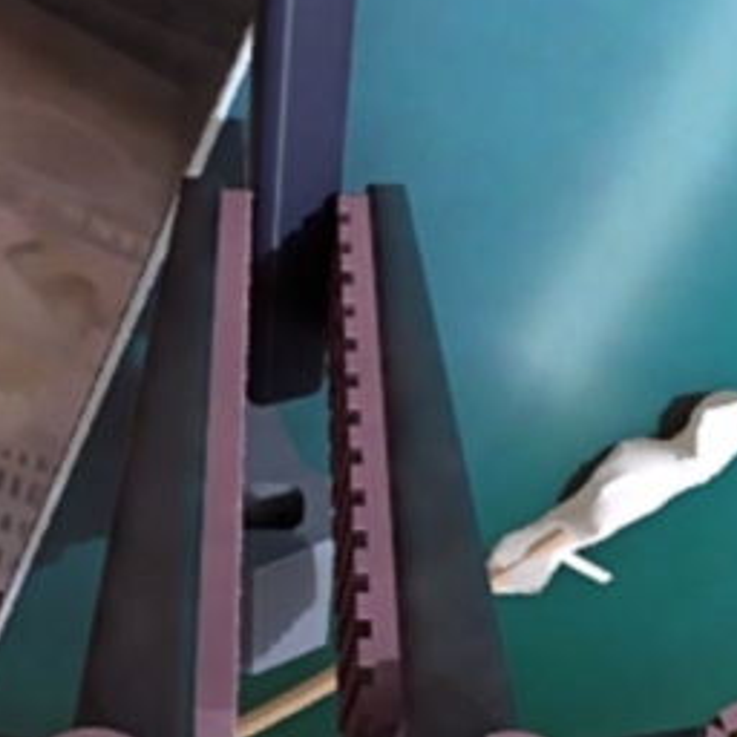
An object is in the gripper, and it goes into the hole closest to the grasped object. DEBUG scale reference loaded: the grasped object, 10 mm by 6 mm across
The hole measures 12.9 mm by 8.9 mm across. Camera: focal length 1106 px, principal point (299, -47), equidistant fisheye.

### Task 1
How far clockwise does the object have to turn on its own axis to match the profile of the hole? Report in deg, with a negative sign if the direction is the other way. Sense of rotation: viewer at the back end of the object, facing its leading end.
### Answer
22

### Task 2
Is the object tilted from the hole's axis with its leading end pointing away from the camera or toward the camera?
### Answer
Away

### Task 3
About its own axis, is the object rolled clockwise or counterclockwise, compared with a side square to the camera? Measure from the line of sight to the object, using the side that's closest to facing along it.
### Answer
Counterclockwise

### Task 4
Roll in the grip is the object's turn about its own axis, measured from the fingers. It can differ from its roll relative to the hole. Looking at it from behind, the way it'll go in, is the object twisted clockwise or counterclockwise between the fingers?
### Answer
counterclockwise

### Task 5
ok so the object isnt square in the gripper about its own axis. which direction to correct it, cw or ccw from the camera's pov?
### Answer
cw

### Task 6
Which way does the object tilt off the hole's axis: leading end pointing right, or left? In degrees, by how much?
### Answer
Left, 1 degree
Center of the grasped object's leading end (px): (280, 393)
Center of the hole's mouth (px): (255, 506)
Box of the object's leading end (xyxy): [238, 373, 322, 413]
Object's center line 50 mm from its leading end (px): (304, 7)
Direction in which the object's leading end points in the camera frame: [-0.06, 0.95, 0.32]
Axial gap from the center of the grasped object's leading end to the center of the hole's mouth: 20 mm
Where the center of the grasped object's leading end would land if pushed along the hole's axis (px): (276, 507)
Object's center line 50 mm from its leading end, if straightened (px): (294, 1)
